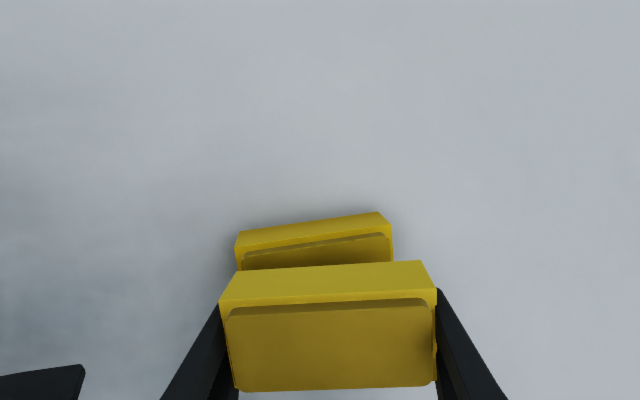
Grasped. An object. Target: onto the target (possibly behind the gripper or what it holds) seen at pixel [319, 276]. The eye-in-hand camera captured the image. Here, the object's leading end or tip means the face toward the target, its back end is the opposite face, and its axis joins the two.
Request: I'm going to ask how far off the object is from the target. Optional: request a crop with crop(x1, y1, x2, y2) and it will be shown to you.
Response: crop(180, 120, 460, 400)
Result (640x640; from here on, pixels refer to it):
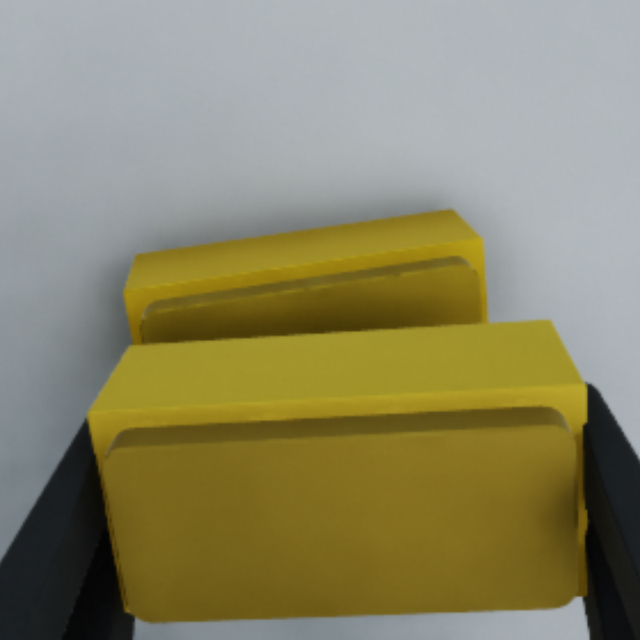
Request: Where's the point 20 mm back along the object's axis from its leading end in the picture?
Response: (341, 511)
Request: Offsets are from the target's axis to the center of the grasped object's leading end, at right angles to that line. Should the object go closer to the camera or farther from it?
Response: Closer
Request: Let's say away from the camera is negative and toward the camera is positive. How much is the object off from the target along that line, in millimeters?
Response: -3.5 mm
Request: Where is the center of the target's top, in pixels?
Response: (319, 358)
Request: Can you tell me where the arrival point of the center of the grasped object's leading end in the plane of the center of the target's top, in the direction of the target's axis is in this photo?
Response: (331, 374)
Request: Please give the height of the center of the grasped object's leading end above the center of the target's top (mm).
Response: 16.3 mm
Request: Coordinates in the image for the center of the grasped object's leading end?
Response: (344, 425)
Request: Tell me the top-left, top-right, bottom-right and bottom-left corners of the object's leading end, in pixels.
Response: (128, 345), (551, 318), (555, 503), (158, 521)
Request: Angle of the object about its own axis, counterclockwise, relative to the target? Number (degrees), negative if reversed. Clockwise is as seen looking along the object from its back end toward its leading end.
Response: -1
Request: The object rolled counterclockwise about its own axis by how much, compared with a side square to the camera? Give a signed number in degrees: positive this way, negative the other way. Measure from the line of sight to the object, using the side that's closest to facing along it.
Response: 7
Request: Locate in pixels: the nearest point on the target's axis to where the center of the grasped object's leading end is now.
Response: (332, 407)
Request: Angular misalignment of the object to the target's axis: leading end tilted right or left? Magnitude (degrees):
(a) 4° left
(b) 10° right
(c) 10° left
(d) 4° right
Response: b
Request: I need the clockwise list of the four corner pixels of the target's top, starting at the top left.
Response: (134, 312), (480, 260), (489, 401), (161, 455)
